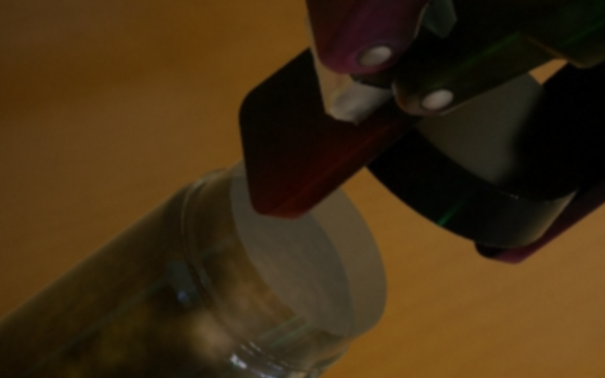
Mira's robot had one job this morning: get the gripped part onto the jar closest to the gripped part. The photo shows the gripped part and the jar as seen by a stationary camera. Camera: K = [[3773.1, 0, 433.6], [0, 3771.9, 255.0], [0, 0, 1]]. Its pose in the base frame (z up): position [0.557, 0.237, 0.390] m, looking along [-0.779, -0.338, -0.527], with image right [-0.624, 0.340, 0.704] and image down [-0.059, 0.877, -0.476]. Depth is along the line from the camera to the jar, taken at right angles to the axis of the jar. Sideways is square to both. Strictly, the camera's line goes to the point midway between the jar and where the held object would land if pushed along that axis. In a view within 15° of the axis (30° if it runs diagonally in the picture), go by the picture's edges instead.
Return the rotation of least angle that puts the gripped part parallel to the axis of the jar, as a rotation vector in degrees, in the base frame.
[-14, -4, 0]

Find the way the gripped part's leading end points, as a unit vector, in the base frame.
[-0.07, 0.23, -0.97]

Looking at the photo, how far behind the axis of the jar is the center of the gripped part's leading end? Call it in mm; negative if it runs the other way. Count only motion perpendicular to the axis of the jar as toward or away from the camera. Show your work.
Leading end at [437, 149], jar at [309, 241]
Gap along the axis ≈ 31.5 mm
Pushed straight on, it lands at [303, 242]
Its miss has a component of 6.2 px toward the viewer
Scale that way ≈ 3.32 px/mm
Offset = 6.2 / 3.32 = 1.9 mm
Answer: -1.9

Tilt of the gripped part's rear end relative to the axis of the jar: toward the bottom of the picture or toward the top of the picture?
up

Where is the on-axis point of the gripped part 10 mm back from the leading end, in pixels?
[473, 106]

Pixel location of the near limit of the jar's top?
[260, 276]

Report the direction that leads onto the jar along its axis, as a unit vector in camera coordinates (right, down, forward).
[-0.70, 0.48, 0.53]

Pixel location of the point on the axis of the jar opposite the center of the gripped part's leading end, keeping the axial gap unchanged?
[444, 147]
